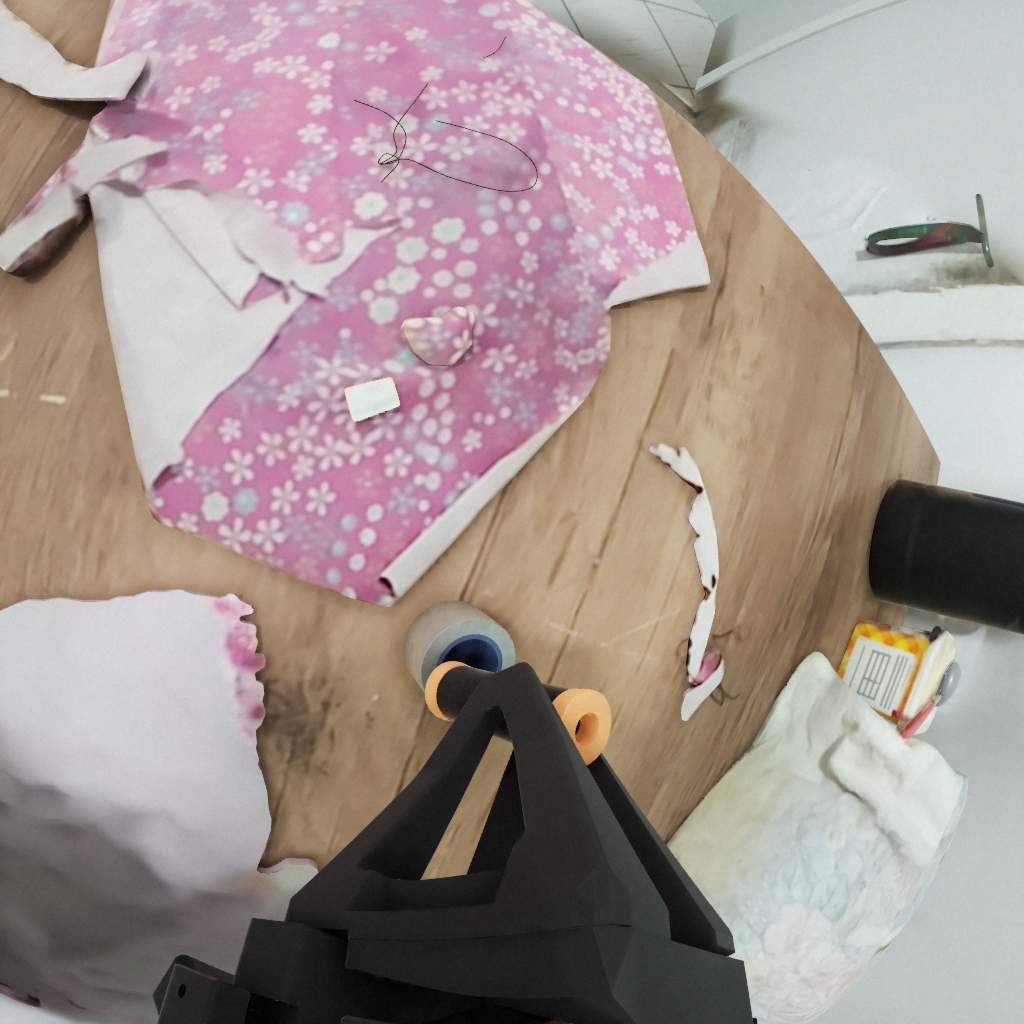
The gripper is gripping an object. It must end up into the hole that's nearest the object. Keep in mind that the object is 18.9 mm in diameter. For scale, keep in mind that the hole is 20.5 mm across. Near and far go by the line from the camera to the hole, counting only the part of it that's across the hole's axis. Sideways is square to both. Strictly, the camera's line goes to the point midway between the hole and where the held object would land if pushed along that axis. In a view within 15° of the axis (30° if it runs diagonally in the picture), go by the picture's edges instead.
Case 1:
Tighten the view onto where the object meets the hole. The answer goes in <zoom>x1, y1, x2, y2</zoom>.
<zoom>350, 570, 630, 850</zoom>
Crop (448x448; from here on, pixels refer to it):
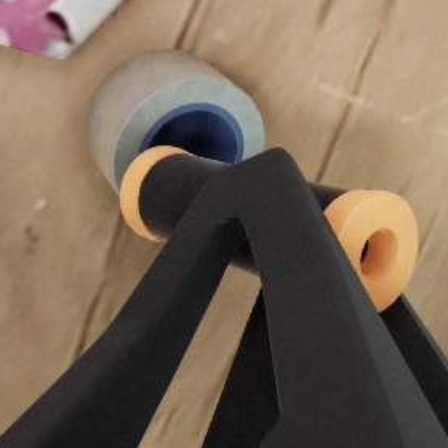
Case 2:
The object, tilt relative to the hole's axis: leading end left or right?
Left
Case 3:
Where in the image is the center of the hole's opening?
(192,156)
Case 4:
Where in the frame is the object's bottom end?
(160,192)
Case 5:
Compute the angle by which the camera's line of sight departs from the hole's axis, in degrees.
34 degrees
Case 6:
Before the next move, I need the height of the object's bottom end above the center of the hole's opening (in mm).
6.8 mm
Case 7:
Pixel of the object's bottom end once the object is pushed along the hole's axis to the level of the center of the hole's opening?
(148,177)
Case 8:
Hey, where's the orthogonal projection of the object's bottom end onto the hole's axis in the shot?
(205,169)
